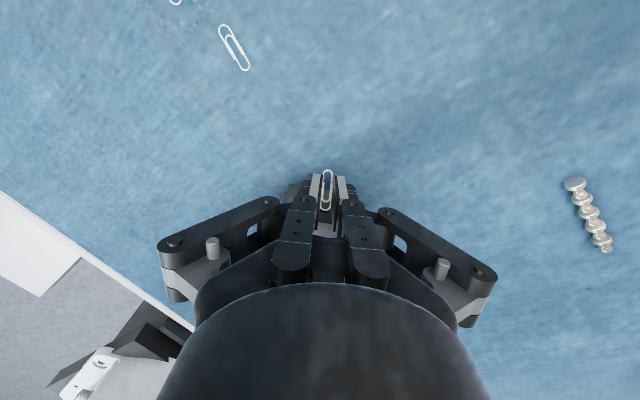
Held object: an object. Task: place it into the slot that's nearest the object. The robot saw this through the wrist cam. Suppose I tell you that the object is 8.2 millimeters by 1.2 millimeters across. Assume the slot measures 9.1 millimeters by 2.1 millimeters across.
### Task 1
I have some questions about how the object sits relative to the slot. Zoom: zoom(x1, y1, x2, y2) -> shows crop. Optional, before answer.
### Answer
zoom(260, 160, 360, 260)
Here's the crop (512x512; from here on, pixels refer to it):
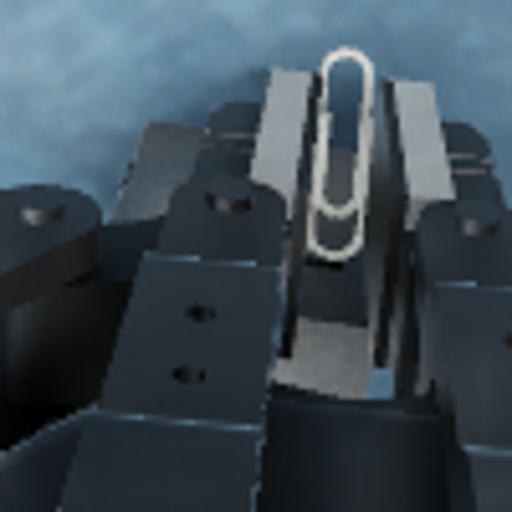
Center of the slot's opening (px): (310, 262)
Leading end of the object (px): (332, 259)
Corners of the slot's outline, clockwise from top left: (278, 253), (344, 263), (343, 271), (276, 261)
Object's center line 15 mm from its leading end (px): (343, 150)
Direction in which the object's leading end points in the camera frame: [-0.09, 0.98, 0.19]
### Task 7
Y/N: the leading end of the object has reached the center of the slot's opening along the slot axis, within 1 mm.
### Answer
Yes
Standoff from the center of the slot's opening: 0.9 mm
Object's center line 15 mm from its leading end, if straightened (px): (349, 163)
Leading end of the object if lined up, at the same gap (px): (311, 256)
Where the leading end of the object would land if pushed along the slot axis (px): (331, 264)
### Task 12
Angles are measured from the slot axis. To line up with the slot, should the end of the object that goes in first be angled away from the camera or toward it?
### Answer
away
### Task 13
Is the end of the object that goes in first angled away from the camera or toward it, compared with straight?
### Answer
toward
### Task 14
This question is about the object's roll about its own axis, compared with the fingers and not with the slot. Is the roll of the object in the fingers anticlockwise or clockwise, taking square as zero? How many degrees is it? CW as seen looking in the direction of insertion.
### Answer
Can't tell exactly from this view: somewhere between 14.0° clockwise and 24.0° anticlockwise. A closer look or another angle would help.
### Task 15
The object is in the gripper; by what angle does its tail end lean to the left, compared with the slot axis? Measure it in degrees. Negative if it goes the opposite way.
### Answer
4.0
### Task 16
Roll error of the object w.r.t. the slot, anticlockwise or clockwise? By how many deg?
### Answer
Hard to tell from this view: somewhere between 18.0° clockwise and 20.0° anticlockwise. A closer look or another angle would help.
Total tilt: 18.9°
